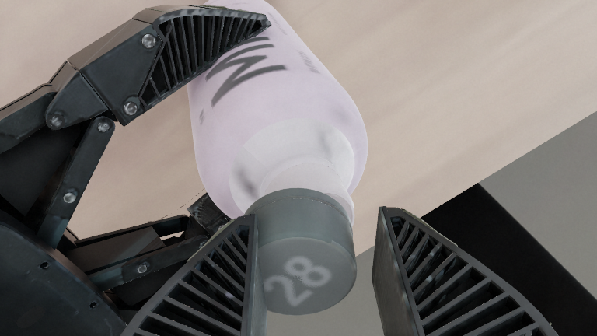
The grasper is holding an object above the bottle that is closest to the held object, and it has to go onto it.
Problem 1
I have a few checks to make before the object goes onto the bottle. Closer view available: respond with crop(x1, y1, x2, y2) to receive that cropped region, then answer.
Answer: crop(190, 100, 400, 310)
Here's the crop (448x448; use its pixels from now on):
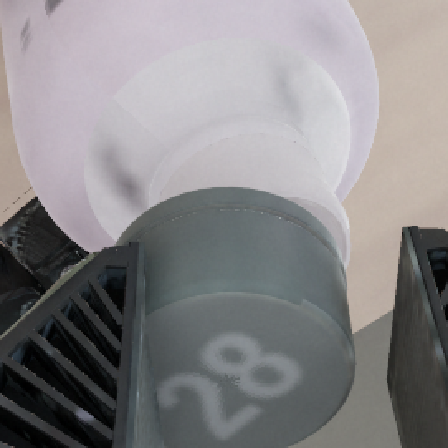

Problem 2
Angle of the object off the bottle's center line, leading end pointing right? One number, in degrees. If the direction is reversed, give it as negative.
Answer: 12

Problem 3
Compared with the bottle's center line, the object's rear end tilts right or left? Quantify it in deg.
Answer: 12° left

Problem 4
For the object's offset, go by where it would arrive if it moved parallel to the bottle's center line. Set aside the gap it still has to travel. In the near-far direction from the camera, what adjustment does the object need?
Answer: Move it farther from the camera.

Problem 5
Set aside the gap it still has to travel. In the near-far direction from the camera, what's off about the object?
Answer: It's too near the camera.

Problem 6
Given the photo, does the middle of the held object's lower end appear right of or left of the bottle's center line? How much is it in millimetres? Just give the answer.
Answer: 5.8 mm left

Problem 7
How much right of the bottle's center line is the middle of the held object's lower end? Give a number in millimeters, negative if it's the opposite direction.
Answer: -5.8
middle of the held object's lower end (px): (225, 279)
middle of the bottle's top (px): (267, 266)
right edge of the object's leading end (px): (340, 250)
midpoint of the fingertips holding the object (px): (227, 313)
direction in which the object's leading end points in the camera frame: [-0.03, -0.57, 0.82]
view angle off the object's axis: 43°
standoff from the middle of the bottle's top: 3.9 mm
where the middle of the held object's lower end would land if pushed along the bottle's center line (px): (218, 260)
